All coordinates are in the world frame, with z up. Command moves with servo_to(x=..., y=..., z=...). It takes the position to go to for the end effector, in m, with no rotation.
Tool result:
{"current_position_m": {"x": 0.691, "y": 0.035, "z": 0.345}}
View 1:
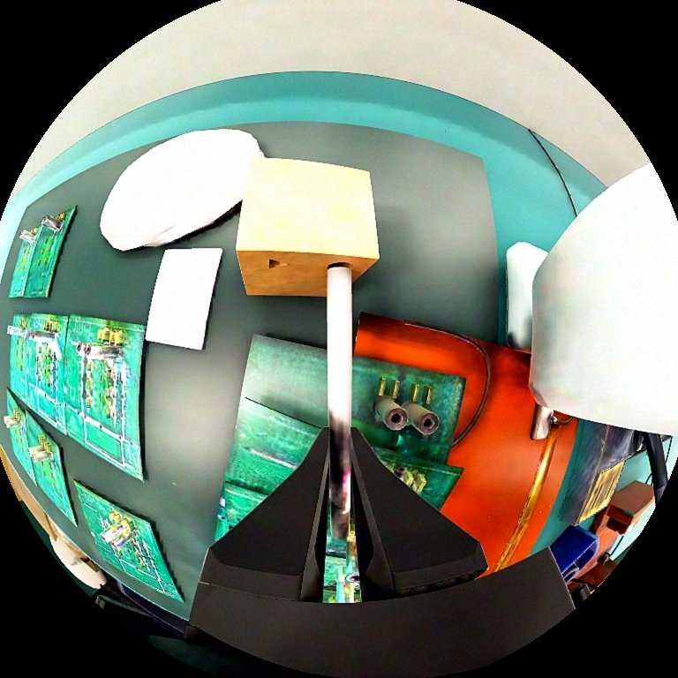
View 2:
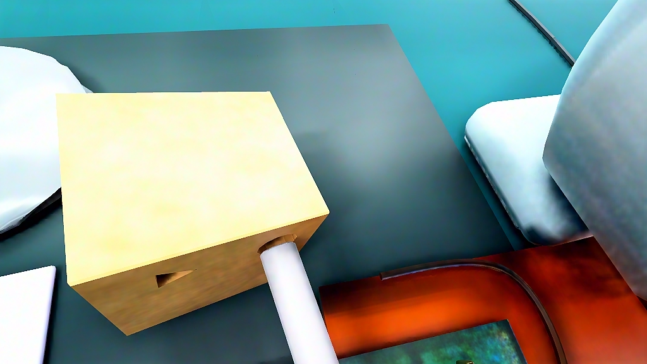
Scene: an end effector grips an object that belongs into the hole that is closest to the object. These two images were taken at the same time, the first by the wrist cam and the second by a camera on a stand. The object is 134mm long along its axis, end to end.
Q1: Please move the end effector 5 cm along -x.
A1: servo_to(x=0.641, y=0.035, z=0.345)
